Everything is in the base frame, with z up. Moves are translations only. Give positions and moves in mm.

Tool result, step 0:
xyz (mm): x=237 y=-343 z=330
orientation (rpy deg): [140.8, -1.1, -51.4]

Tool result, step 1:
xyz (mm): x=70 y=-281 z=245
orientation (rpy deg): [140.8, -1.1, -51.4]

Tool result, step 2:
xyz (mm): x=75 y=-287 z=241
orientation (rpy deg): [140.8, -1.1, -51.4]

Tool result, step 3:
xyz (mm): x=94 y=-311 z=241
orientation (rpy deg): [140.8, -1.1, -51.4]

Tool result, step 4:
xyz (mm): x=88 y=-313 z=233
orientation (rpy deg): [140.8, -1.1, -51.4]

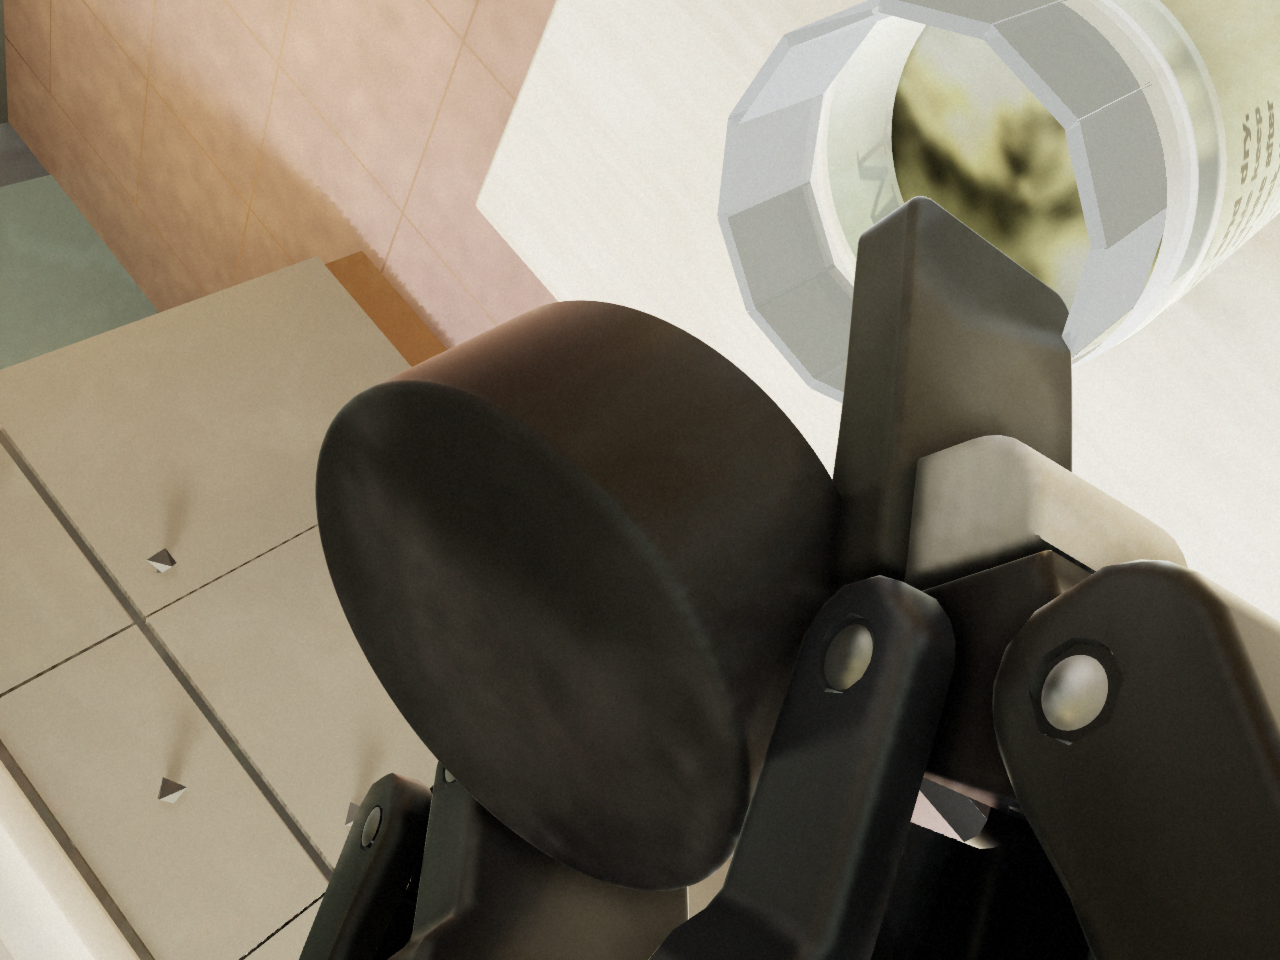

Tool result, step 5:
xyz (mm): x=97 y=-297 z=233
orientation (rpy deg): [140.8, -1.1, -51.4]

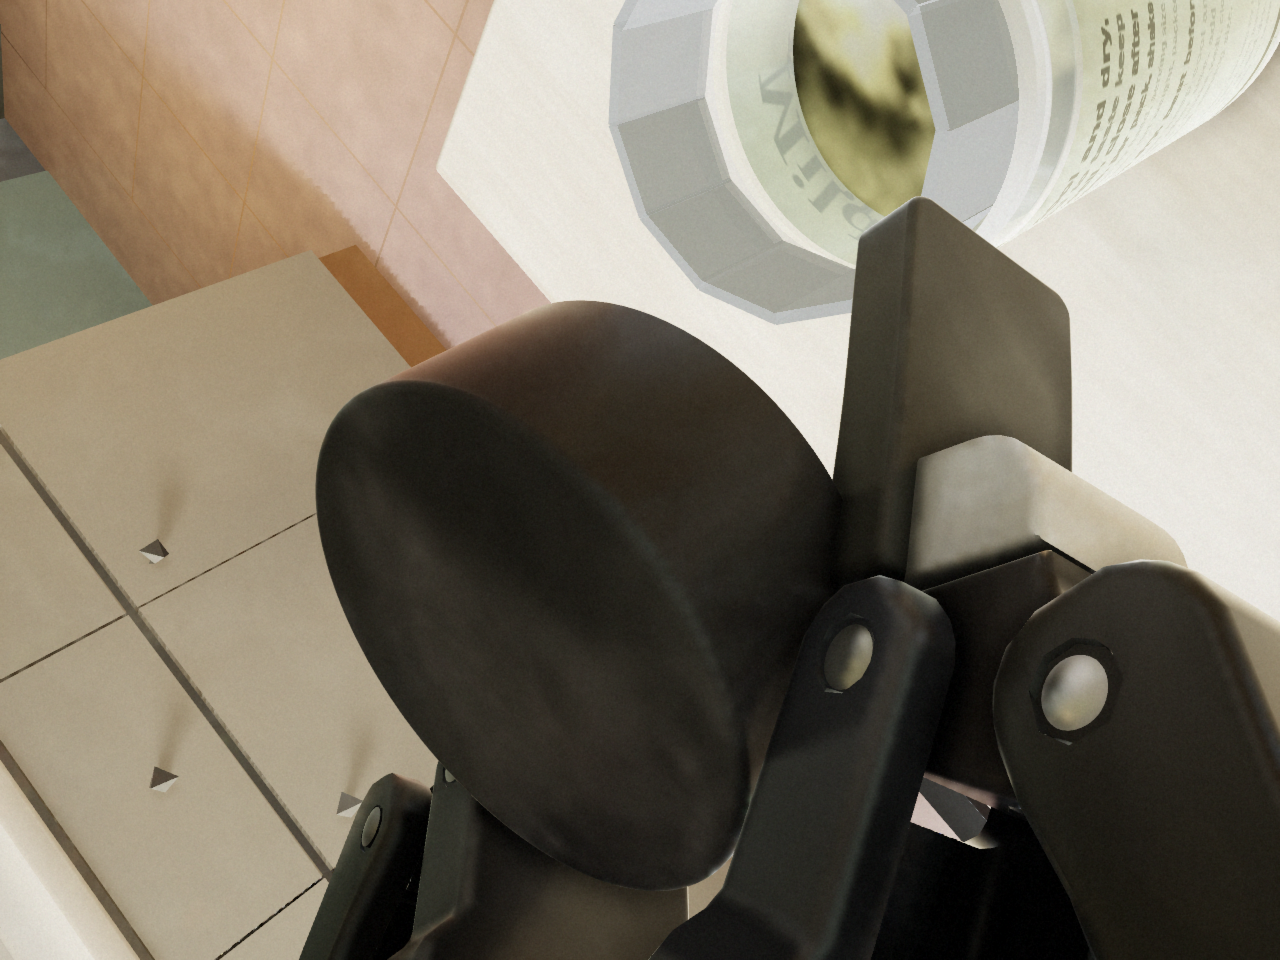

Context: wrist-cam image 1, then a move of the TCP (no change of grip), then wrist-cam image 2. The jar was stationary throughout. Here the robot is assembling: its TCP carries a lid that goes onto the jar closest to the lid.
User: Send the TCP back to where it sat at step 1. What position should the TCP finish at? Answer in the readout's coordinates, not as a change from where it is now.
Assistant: x=70 y=-281 z=245

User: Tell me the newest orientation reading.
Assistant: [140.8, -1.1, -51.4]
